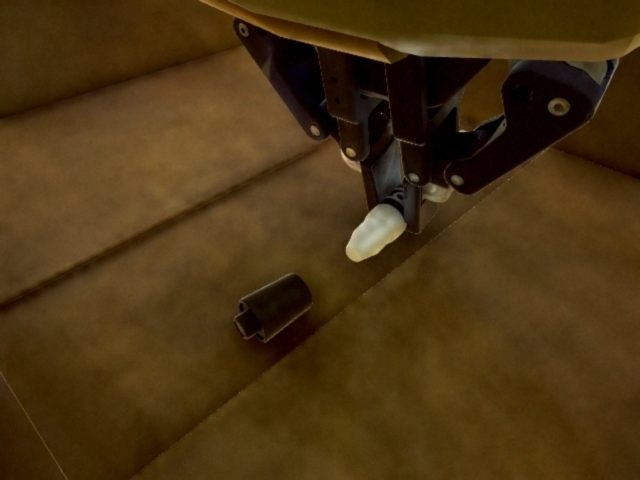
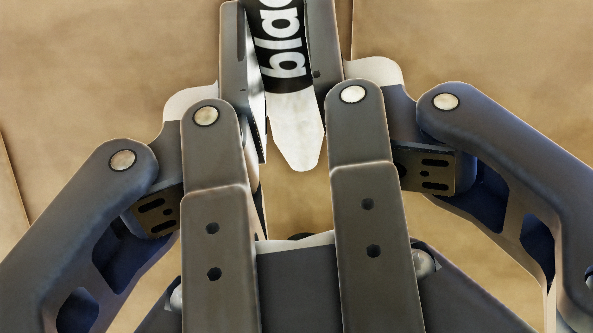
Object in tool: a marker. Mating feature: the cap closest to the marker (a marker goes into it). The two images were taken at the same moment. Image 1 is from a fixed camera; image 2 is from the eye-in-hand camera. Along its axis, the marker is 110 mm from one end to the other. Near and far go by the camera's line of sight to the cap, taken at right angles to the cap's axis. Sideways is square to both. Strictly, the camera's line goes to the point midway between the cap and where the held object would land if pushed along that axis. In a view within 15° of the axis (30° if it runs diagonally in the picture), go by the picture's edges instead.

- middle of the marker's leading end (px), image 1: (353, 254)
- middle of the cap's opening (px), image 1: (300, 290)
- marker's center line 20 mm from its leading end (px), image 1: (378, 229)
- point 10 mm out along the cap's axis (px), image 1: (319, 277)
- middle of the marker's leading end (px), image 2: (303, 162)
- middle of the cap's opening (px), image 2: (307, 248)
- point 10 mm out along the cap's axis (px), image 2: (308, 223)
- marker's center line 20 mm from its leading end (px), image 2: (293, 104)
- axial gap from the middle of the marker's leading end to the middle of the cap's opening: 31 mm
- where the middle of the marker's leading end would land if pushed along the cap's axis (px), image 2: (299, 243)
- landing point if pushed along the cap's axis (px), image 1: (296, 290)

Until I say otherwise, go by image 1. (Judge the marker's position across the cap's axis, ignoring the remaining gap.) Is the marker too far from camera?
Yes

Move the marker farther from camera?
No

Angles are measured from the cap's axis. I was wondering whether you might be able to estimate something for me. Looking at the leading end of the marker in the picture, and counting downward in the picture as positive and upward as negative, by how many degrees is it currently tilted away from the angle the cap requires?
+9.2°

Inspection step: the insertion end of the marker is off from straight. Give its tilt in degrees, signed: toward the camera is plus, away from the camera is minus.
5.1°

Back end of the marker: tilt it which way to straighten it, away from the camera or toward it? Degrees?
Toward the camera, 5.1°

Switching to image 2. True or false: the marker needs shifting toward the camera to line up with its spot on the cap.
True

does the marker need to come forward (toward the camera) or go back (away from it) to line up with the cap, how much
forward, 2 mm
